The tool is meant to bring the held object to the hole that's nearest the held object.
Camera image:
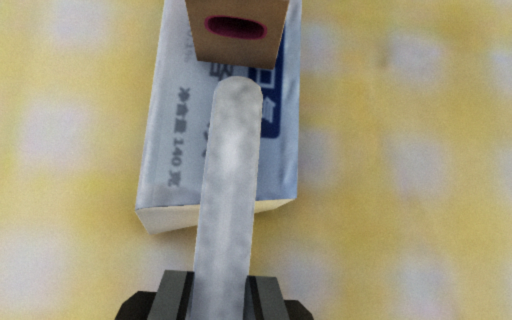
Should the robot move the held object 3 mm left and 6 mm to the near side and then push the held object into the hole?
No. Swing the held object's tail end 3° to the far side, pivoting on its leading end. Then make that move, and slide it straight in.
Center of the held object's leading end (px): (240, 77)
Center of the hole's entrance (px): (235, 28)
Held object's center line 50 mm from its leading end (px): (218, 252)
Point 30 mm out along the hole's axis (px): (223, 128)
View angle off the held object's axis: 62°
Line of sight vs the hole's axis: 57°
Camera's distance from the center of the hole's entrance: 10.9 cm
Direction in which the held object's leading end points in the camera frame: [0.10, -0.96, 0.28]
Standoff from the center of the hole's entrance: 12 mm
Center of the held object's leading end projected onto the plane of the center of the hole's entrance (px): (245, 41)
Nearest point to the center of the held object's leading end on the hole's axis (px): (231, 66)
